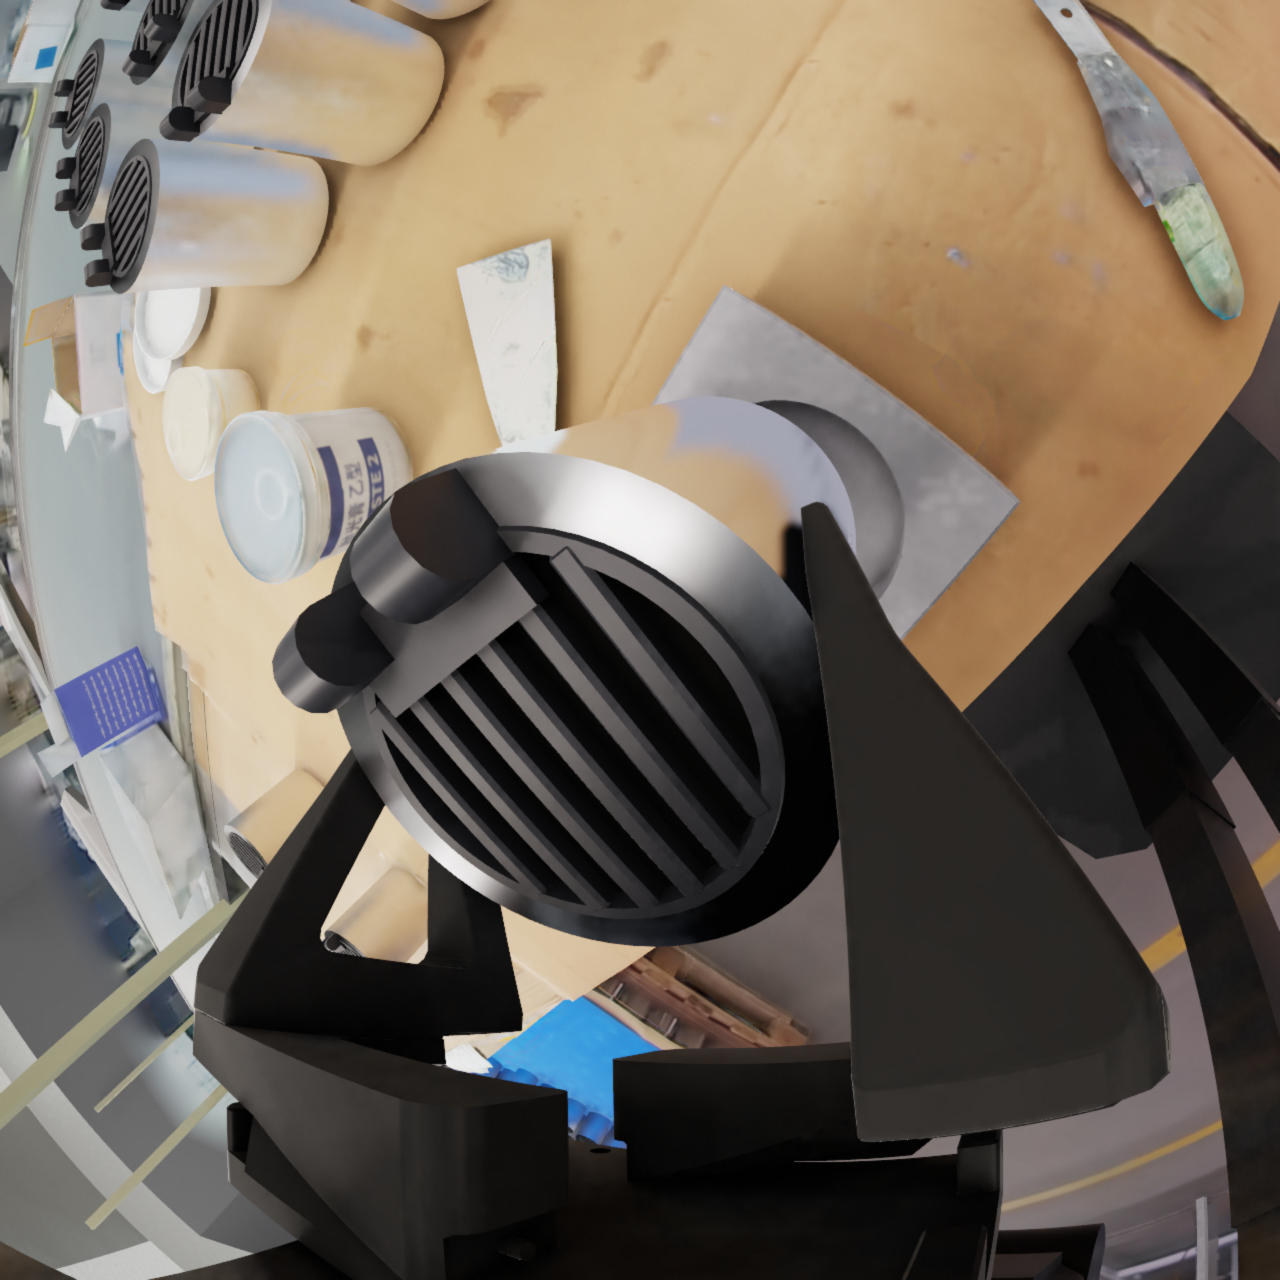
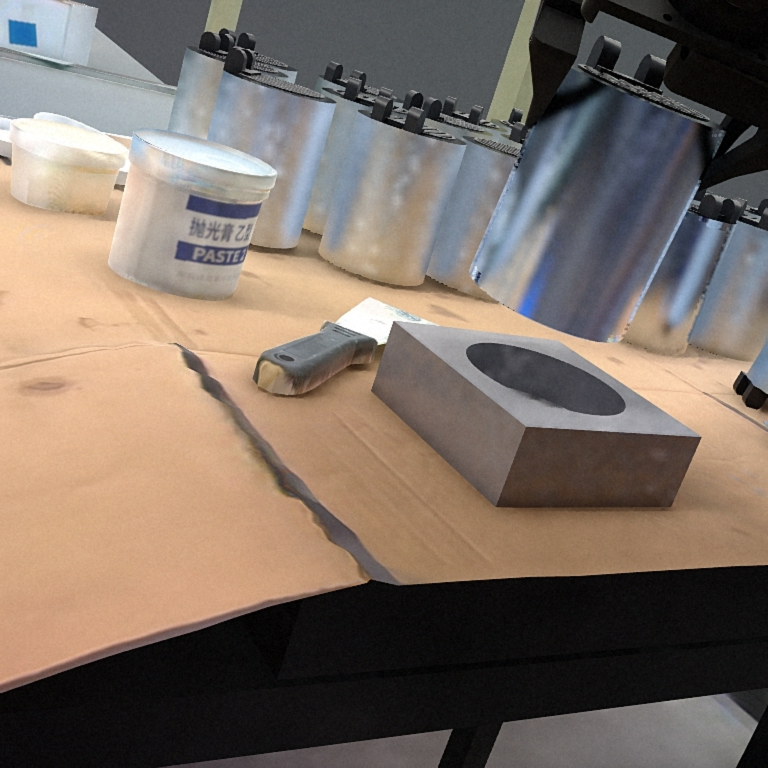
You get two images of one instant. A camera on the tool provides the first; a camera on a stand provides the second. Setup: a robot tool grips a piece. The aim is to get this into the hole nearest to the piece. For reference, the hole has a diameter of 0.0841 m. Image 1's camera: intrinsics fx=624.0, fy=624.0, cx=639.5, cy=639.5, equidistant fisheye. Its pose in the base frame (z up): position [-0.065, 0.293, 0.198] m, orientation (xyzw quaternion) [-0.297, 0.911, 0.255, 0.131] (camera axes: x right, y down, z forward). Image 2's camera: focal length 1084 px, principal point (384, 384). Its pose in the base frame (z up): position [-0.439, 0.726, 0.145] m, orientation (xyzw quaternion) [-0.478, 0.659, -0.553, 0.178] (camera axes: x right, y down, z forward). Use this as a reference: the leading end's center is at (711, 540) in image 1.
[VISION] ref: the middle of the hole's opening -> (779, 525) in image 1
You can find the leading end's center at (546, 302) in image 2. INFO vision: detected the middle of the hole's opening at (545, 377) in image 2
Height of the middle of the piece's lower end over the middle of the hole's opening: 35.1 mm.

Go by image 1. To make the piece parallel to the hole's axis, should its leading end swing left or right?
Right
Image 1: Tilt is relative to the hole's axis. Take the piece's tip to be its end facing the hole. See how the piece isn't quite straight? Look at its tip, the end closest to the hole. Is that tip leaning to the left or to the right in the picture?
Left
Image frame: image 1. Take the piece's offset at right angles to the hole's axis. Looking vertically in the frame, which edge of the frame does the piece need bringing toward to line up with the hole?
The bottom edge
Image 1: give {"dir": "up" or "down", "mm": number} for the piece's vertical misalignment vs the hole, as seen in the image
{"dir": "up", "mm": 1.8}
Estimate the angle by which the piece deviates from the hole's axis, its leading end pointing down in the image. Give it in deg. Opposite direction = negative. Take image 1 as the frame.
-1
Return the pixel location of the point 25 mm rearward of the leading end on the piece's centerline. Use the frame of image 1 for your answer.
(690, 567)
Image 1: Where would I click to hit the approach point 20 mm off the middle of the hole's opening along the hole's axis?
(767, 539)
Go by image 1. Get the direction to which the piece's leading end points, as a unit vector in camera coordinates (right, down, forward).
[0.31, -0.42, 0.85]
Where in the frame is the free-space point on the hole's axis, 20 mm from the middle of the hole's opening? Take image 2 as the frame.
(559, 341)
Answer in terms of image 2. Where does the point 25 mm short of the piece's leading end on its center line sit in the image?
(567, 256)
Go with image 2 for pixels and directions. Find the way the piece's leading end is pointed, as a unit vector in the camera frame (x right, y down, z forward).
[-0.35, 0.86, 0.37]
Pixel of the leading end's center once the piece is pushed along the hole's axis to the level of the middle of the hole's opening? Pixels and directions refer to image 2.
(522, 365)
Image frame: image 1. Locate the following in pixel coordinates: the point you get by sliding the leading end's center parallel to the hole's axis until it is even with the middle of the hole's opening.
(740, 515)
